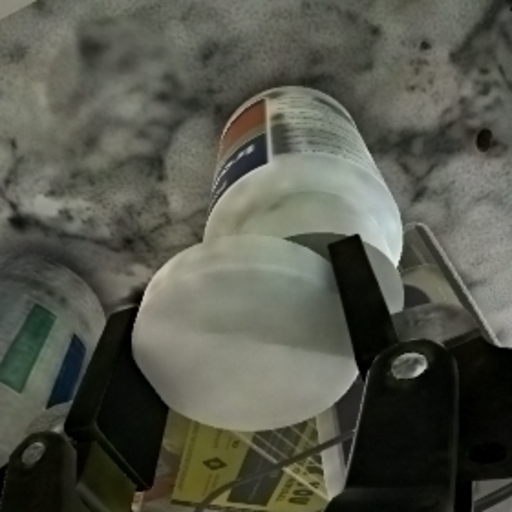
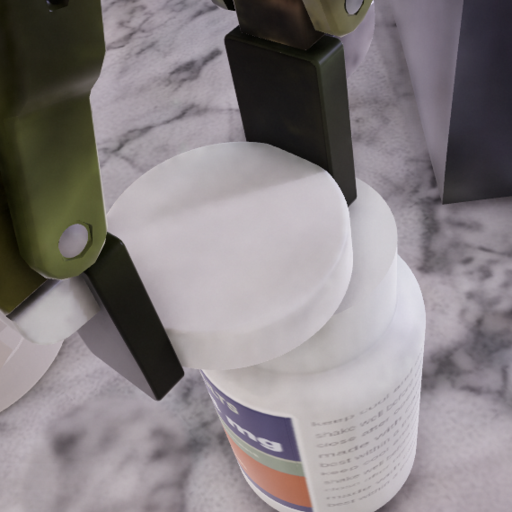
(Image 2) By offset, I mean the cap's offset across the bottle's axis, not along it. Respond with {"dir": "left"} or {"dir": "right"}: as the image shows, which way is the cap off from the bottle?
{"dir": "left"}
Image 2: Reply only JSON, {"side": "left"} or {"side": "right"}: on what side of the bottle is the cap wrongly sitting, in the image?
{"side": "left"}
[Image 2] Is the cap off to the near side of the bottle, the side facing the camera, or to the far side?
near
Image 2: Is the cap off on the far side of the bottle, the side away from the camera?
No
